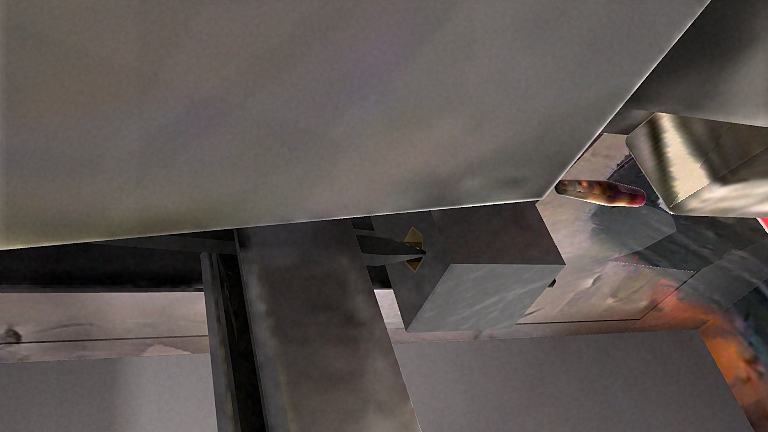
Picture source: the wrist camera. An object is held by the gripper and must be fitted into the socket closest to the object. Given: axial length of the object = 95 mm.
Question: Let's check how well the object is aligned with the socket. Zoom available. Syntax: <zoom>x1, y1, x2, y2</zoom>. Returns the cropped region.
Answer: <zoom>320, 150, 500, 330</zoom>
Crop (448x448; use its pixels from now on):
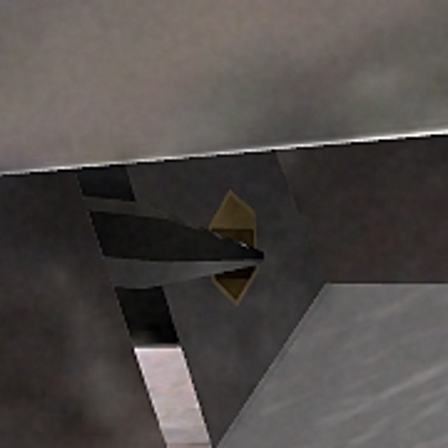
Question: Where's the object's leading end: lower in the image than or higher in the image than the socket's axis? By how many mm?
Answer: lower, 0.9 mm
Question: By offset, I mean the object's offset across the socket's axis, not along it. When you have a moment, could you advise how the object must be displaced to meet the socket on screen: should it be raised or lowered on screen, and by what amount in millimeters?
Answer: Raised, 0.9 mm
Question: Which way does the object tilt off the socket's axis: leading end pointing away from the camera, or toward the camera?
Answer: away
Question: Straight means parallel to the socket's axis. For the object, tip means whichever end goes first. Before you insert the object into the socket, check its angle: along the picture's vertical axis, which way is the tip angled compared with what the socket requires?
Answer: Down
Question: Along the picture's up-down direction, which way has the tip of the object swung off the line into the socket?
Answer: Downward
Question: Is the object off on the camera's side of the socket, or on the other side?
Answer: the camera's side
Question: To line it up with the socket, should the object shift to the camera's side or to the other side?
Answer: the other side
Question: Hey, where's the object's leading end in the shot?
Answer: [262, 257]
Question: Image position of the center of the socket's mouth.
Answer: [233, 247]
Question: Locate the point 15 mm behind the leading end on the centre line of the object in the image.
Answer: [133, 244]
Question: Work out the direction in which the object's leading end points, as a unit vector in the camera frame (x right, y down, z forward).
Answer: [0.80, 0.11, 0.59]
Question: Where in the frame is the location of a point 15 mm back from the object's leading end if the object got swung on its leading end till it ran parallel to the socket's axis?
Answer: [116, 255]
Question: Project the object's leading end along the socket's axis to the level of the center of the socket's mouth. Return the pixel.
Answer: [276, 257]
